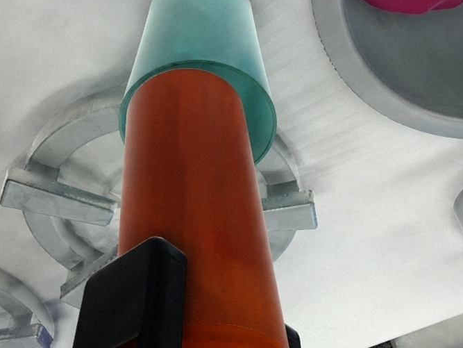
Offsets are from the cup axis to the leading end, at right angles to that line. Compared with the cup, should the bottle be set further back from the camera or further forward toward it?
Further back
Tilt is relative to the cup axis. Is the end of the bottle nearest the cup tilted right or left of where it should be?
left
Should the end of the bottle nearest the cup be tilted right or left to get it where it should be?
right
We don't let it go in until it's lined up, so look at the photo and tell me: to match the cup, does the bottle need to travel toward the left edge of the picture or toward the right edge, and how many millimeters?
Toward the right edge, 3.7 mm
